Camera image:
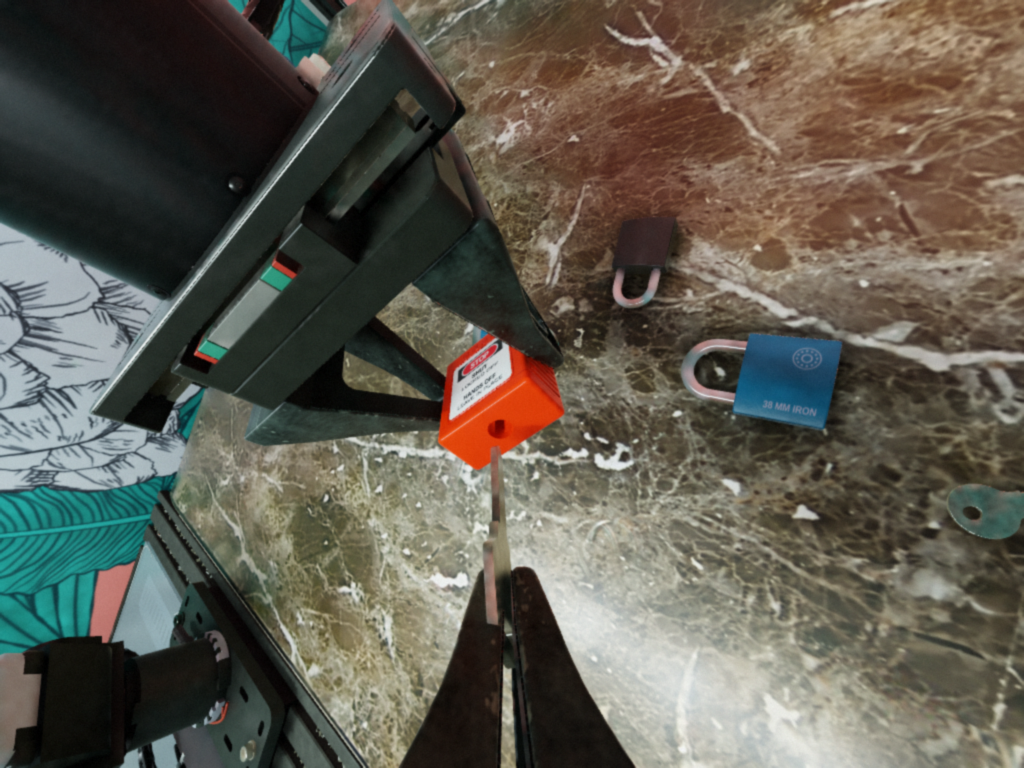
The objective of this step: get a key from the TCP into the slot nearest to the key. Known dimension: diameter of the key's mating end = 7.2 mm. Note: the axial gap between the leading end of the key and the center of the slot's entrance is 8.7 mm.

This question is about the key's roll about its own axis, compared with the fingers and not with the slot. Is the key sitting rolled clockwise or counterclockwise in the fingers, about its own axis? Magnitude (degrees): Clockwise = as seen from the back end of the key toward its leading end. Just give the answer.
14 degrees counterclockwise
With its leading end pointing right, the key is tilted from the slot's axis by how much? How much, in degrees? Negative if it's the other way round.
0
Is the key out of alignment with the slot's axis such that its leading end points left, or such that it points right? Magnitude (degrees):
0 degrees
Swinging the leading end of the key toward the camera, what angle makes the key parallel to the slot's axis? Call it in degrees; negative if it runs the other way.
0
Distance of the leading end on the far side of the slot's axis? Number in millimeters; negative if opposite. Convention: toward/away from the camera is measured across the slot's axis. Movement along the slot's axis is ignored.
0
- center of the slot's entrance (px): (500, 429)
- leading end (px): (496, 448)
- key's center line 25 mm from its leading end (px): (499, 519)
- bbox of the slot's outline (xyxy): [487, 419, 513, 438]
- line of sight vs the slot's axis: 42 degrees
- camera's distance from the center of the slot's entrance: 12.8 cm
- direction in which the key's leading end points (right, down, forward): [-0.06, -0.59, 0.81]
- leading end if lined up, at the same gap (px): (501, 448)
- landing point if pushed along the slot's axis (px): (495, 429)
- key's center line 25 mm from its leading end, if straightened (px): (499, 519)
